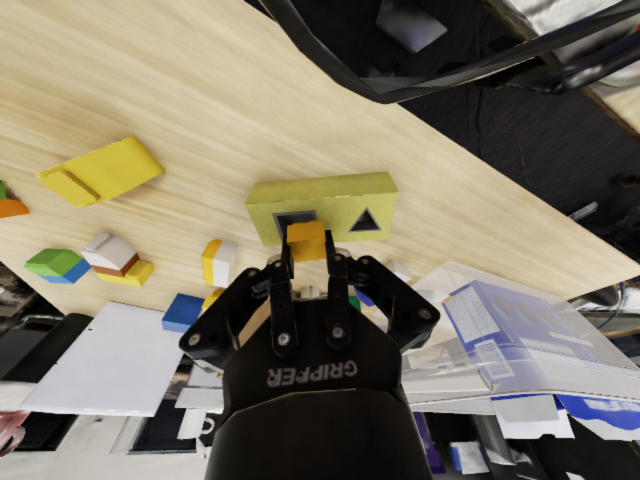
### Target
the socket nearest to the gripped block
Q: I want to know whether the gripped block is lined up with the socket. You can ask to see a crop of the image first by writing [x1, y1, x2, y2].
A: [240, 180, 360, 300]
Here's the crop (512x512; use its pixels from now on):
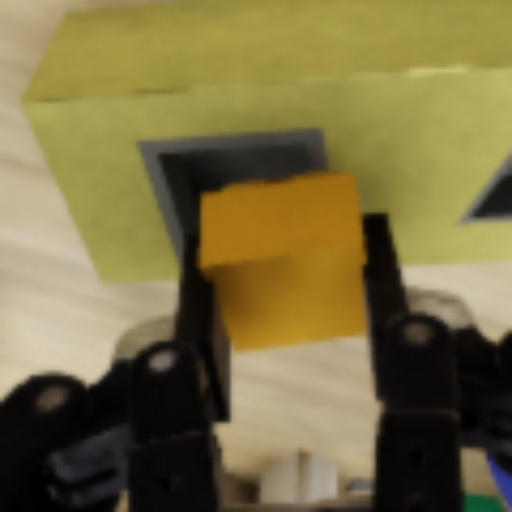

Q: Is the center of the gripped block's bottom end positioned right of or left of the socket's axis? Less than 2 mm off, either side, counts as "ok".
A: right

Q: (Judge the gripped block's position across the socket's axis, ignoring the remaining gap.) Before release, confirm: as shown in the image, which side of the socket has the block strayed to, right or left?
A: Right

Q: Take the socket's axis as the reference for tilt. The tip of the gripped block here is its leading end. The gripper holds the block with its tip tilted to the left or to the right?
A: The tip is tilted to the left.

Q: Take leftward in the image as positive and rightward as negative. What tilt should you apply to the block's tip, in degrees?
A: -7°

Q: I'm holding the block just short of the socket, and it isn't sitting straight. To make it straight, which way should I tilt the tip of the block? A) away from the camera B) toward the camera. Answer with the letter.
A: A

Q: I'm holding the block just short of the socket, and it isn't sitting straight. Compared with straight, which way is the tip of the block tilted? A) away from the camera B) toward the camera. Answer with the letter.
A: B

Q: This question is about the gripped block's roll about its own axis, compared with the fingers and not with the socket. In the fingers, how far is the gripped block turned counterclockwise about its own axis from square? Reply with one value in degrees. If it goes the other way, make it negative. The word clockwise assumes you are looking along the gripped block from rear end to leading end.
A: +4
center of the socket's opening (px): (245, 205)
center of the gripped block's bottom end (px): (289, 217)
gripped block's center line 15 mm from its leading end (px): (292, 269)
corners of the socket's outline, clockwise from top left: (156, 153), (307, 142), (325, 252), (191, 260)
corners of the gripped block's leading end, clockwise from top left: (217, 185), (340, 167), (353, 245), (243, 261)
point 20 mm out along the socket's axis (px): (236, 268)
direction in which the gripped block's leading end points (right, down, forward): [-0.09, -0.78, 0.62]
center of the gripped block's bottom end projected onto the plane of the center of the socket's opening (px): (289, 208)
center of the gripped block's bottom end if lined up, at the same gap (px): (244, 214)
